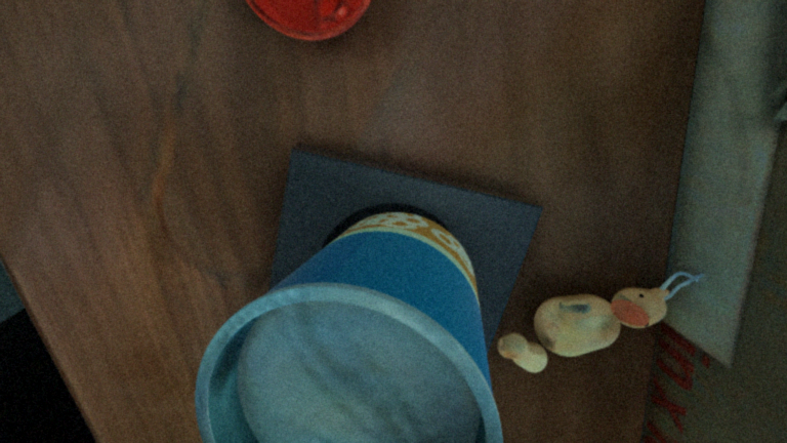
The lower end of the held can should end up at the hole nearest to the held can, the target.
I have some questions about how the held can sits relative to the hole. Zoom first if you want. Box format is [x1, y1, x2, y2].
[210, 23, 630, 443]
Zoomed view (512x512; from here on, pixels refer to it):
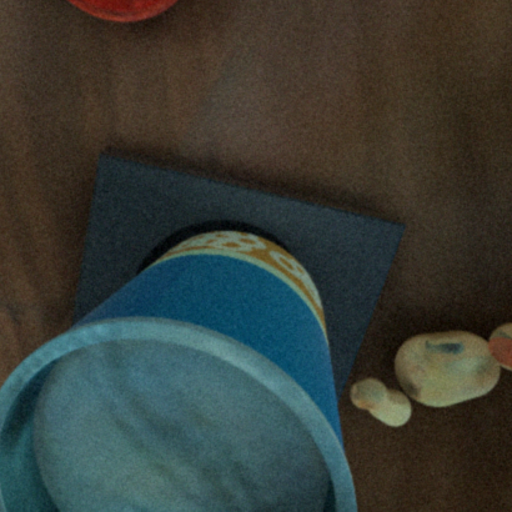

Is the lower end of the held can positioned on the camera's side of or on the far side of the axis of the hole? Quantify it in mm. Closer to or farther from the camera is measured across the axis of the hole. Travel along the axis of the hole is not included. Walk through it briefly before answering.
Leading end at (229, 321), hole at (219, 305)
Gap along the axis ≈ 9.8 mm
Pushed straight in, it lands at (226, 309)
Its miss has a component of 4.4 px away from the camera
Scale that way ≈ 2.46 px/mm
Offset = 4.4 / 2.46 = 1.8 mm
Final answer: Far side, 1.8 mm

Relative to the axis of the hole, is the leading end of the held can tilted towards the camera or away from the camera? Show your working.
Leading end at (229, 321)
50 mm back along its center line: (194, 406)
If it were straight, that would be at (253, 426)
The difference has a component of 26.0 px towards the camera
At about 3.51 px/mm, that's 26.0 / 3.51 = 7.4 mm
Its tail end leans asin(7.4 / 50) = 9° that way, so its leading end points away from the camera
Final answer: Away

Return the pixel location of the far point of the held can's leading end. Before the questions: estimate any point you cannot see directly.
(243, 405)

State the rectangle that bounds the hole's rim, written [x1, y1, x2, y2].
[129, 220, 306, 381]

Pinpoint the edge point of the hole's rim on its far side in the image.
(235, 379)

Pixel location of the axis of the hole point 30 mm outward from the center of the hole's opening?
(228, 351)

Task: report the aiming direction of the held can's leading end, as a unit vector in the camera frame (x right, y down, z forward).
[0.17, -0.21, 0.96]
